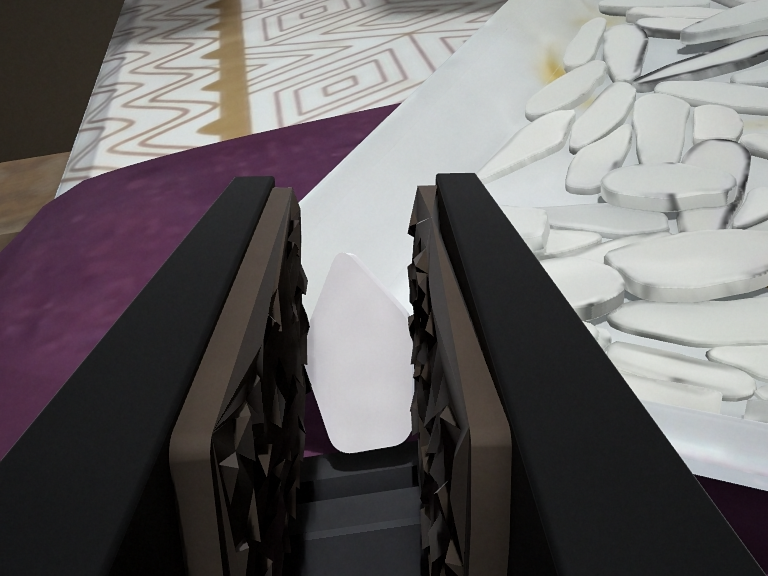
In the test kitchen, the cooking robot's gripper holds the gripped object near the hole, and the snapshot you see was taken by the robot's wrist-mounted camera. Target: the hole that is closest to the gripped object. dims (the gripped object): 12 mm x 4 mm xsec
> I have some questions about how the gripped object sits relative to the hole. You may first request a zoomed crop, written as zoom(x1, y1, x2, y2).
zoom(190, 166, 600, 576)
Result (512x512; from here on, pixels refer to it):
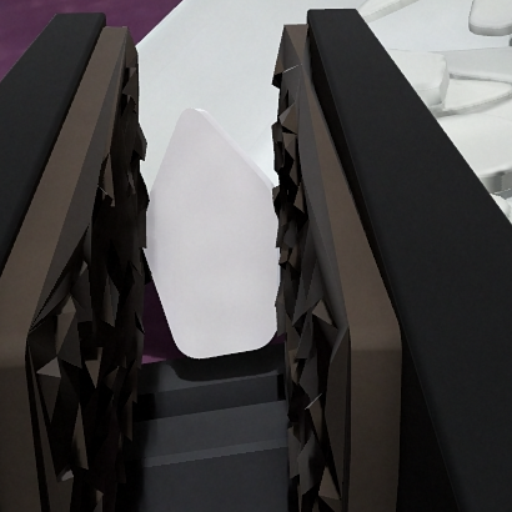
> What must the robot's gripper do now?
Tilt the gripped object's rear end 7 deg to the near side, pivoting on its leading end. Turn it 8 deg counterclockwise, as seen from its rear end. Shift the gripped object 3.2 mm left and 3.5 mm to the near side. Then slide it straight in.
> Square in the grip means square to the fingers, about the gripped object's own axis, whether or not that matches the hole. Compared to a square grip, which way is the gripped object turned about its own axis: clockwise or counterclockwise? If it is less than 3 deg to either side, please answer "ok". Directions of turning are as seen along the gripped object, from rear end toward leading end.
clockwise
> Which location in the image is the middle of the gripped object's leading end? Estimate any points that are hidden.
(231, 350)
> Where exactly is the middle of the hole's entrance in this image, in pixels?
(201, 398)
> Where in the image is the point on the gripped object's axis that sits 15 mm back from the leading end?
(207, 179)
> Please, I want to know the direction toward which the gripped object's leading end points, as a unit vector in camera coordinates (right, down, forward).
[0.14, 0.99, 0.00]
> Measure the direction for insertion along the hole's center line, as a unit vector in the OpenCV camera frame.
[0.15, 0.98, 0.12]
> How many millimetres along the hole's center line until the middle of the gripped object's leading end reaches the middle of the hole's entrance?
2.5 mm
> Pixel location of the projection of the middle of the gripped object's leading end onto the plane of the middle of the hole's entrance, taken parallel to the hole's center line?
(235, 377)
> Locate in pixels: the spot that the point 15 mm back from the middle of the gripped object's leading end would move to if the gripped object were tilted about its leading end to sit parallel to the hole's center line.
(203, 182)
